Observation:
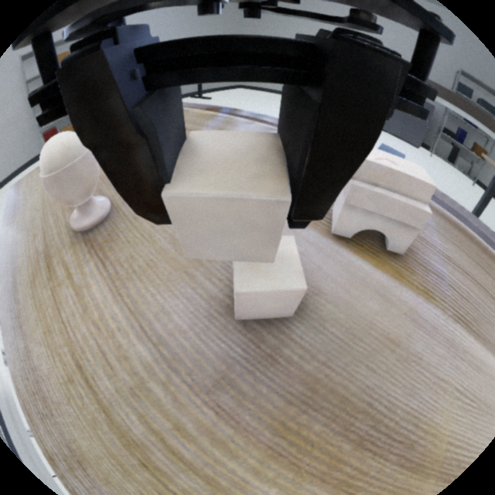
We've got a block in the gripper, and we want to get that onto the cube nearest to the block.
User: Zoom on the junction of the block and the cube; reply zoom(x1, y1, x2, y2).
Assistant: zoom(140, 60, 410, 330)
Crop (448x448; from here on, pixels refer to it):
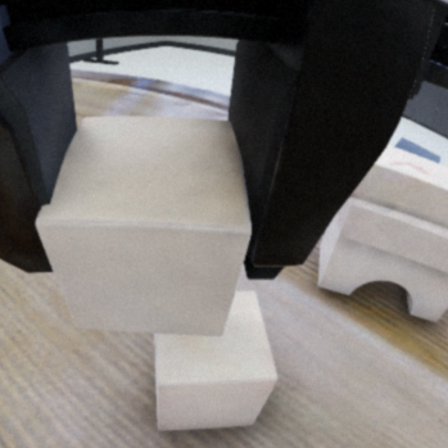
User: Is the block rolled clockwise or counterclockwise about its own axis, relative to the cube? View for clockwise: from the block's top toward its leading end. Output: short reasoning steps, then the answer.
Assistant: Across its leading end, its midline runs from [89, 272] to [221, 278]
Matched to the cube, that would run from [88, 277] to [221, 273]
So it's rolled about 6° clockwise
So: Clockwise
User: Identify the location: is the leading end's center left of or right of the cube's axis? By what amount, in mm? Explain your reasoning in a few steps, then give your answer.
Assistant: Leading end at [154, 275], cube at [212, 331]
Gap along the axis ≈ 19.8 mm
Pushed straight on, it lands at [156, 330]
Its miss has a component of 56.4 px left
Scale that way ≈ 3.89 px/mm
Offset = 56.4 / 3.89 = 14.5 mm
So: Left, 14.5 mm
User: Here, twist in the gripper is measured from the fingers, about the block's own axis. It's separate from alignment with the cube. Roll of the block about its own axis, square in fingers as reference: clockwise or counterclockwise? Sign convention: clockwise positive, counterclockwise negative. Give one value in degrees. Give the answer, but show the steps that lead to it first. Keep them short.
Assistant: Across its leading end, its midline runs from [89, 272] to [221, 278]
Square in the fingers, that would run from [88, 277] to [221, 273]
So it's rolled about 5° clockwise
So: 5
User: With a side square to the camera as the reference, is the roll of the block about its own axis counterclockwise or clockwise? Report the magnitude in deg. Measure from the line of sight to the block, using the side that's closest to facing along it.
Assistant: Clockwise, 7 deg
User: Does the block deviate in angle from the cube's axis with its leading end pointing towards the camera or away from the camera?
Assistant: Away
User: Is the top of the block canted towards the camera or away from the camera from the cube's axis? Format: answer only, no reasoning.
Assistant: Towards
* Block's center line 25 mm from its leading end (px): [151, 183]
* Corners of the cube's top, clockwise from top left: [153, 291], [256, 288], [280, 378], [155, 385]
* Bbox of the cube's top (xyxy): [153, 288, 280, 385]
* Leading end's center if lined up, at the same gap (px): [221, 277]
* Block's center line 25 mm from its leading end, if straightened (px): [153, 170]
